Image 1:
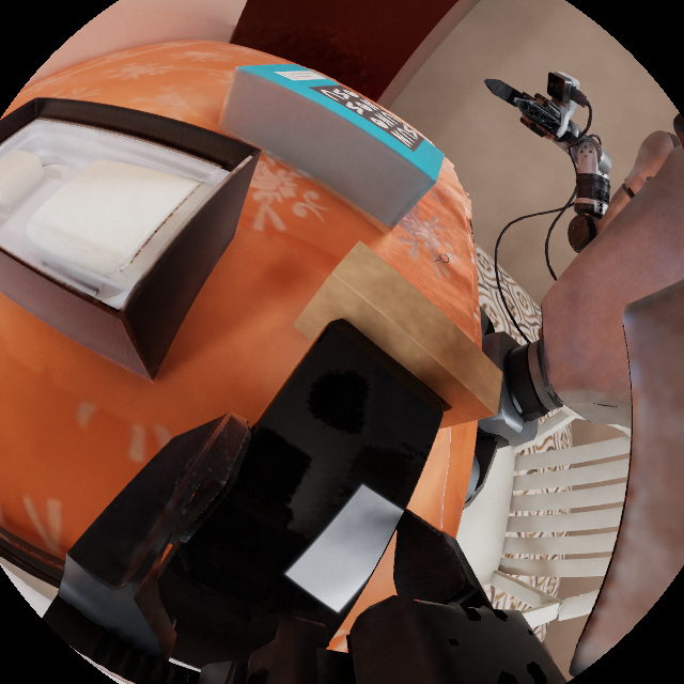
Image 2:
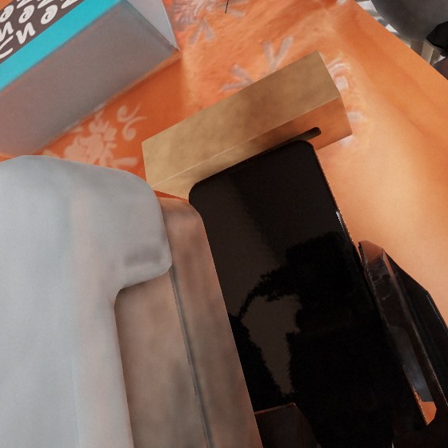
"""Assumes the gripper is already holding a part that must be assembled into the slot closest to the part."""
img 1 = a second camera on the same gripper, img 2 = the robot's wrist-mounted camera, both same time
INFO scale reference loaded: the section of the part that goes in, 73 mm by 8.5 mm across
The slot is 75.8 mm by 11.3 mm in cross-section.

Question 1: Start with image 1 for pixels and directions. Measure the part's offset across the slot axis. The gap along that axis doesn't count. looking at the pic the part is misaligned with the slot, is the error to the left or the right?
to the left
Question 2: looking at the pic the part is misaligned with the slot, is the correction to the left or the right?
to the right
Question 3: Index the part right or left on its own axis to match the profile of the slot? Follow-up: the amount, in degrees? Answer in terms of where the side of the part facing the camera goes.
Left, 1°
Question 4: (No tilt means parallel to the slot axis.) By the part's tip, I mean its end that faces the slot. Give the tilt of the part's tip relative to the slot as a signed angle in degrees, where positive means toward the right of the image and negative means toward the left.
+2°
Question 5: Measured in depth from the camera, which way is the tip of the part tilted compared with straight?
Toward the camera
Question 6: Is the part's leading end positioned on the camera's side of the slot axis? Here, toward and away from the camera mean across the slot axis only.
Yes
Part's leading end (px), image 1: [393, 364]
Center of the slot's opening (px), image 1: [396, 370]
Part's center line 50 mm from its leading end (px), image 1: [344, 459]
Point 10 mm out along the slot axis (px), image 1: [389, 386]
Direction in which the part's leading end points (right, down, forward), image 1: [0.47, -0.70, 0.54]
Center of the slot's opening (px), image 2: [255, 159]
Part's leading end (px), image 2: [246, 163]
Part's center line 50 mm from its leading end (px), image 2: [275, 259]
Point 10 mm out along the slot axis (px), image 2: [261, 176]
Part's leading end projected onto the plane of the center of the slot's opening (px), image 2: [245, 161]
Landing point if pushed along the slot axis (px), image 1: [394, 362]
